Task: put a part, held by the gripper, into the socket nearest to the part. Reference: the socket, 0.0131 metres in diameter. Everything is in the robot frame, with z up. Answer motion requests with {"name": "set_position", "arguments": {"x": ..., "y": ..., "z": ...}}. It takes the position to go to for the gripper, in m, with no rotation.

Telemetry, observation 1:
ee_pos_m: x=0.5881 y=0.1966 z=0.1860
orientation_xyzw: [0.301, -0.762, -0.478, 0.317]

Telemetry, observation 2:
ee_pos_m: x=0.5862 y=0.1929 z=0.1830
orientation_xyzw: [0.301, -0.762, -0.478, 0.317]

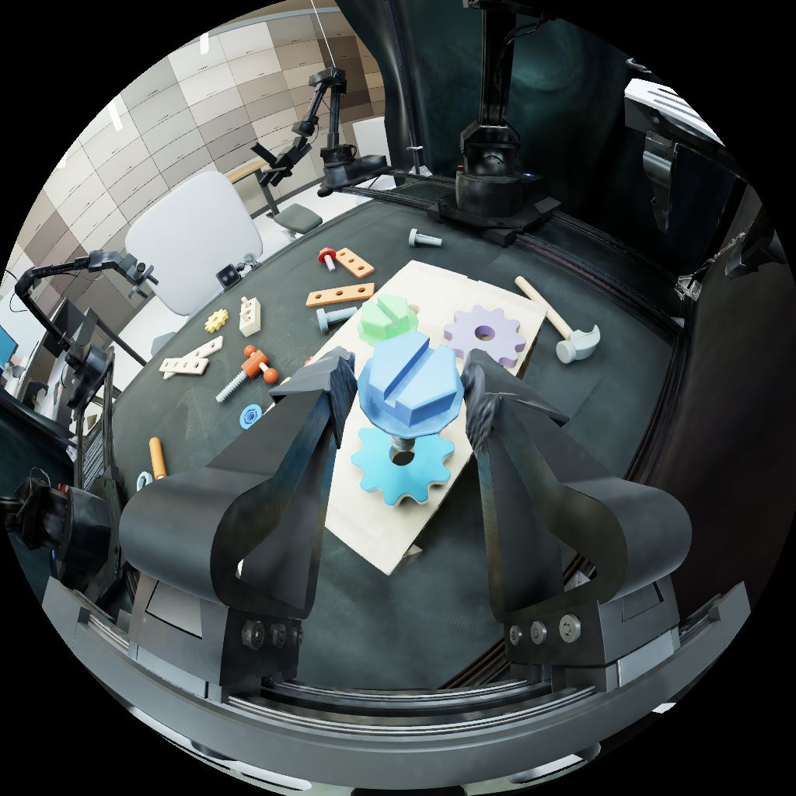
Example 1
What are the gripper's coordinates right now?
x=0.5862 y=0.1929 z=0.1830

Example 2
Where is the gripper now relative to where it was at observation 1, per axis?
x=-0.0019 y=-0.0037 z=-0.0030
